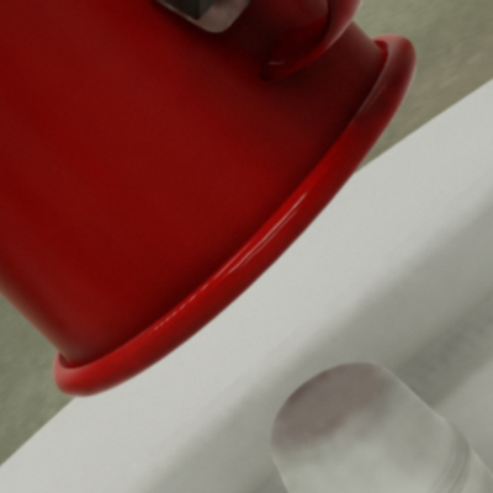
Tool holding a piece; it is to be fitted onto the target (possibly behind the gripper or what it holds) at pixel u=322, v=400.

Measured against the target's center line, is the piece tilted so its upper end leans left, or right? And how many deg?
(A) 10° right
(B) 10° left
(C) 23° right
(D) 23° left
B

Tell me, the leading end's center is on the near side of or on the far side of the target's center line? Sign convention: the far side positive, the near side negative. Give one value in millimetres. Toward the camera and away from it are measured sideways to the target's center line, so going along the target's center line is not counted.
10.3

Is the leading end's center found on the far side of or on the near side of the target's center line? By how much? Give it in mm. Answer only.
far side, 10.3 mm

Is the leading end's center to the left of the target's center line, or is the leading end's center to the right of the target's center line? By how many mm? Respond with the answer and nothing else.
right, 6.7 mm

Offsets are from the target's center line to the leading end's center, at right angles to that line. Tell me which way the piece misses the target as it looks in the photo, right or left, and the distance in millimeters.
Right, 6.7 millimeters

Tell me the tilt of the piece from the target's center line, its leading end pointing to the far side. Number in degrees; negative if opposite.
-13

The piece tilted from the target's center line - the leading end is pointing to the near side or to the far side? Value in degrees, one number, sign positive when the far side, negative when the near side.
-13
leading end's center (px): (243, 223)
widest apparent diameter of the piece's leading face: 487 px
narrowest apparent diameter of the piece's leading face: 97 px
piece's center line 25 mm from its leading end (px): (149, 129)
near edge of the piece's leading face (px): (268, 275)
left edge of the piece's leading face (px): (71, 393)
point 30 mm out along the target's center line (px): (241, 284)
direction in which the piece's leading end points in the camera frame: [0.68, 0.68, 0.27]
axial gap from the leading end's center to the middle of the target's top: 35.2 mm
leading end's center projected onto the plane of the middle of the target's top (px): (335, 359)
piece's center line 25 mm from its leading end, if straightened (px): (172, 120)
